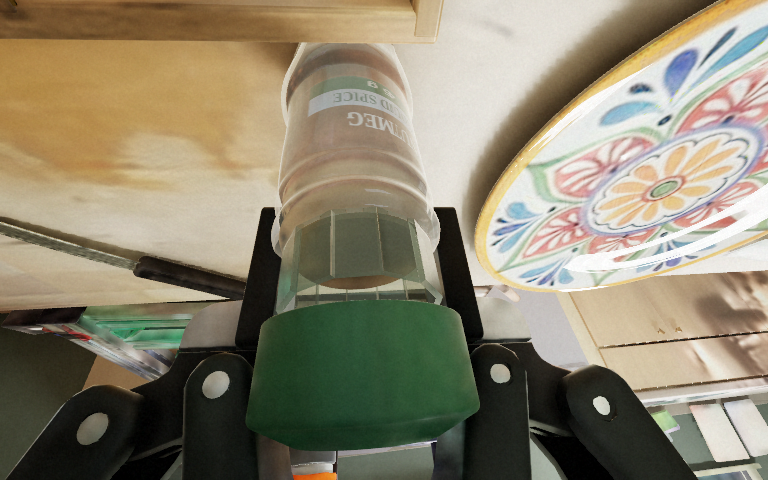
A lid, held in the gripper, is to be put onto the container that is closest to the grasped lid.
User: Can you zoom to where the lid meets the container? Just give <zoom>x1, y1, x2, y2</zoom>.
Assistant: <zoom>190, 200, 470, 480</zoom>
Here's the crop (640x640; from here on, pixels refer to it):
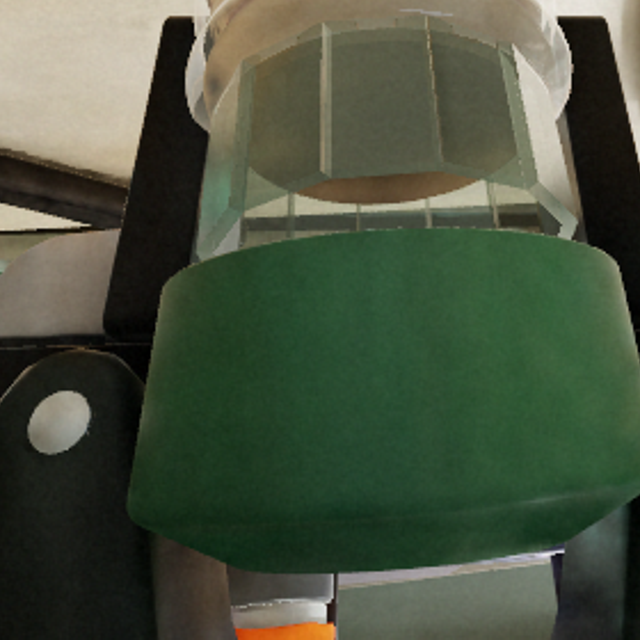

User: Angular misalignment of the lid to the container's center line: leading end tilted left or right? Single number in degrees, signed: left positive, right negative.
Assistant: -1.4

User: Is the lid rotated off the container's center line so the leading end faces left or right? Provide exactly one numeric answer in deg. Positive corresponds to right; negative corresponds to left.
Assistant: 1.4

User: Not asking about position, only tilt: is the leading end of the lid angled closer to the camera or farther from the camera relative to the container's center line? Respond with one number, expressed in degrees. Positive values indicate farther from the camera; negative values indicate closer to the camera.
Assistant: -8.4

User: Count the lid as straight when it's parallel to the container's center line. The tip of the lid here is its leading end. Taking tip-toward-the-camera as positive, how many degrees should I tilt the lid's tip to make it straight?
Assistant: -8.4 degrees

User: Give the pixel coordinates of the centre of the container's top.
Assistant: (392, 256)

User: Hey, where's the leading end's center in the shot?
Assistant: (396, 291)

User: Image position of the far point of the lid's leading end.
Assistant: (398, 327)

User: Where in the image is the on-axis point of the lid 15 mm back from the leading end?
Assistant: (402, 479)

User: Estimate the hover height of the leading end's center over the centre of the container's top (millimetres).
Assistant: 3.3 mm

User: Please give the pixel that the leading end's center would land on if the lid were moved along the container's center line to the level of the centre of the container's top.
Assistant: (394, 256)
